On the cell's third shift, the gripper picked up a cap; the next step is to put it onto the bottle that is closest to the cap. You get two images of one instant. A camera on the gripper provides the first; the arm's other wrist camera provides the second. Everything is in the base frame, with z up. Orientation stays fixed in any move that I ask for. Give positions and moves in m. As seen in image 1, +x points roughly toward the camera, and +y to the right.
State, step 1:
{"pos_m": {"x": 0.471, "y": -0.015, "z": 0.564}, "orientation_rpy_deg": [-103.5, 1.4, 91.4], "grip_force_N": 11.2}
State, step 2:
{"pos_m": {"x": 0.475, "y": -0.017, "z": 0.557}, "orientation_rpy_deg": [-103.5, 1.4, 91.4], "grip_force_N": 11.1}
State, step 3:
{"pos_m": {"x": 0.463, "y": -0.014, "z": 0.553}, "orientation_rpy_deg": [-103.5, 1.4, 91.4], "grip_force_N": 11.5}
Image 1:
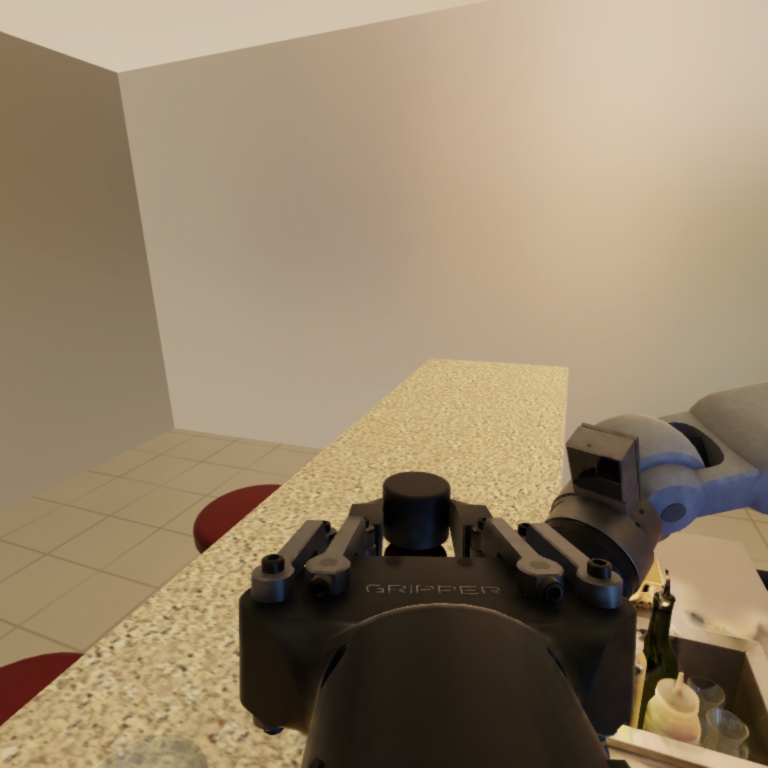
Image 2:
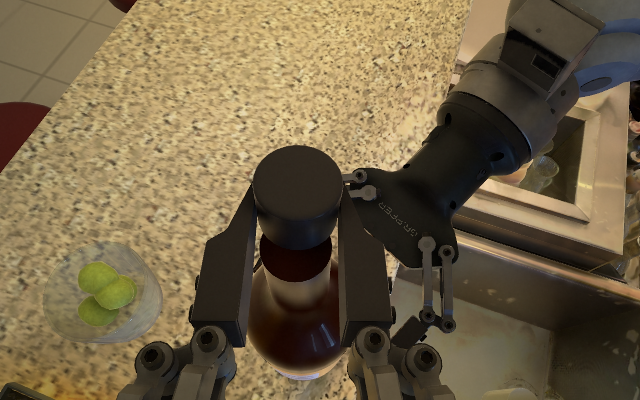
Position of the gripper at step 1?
{"x": 0.471, "y": -0.015, "z": 0.564}
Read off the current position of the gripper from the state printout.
{"x": 0.463, "y": -0.014, "z": 0.553}
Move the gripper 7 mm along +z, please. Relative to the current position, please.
{"x": 0.000, "y": 0.000, "z": 0.007}
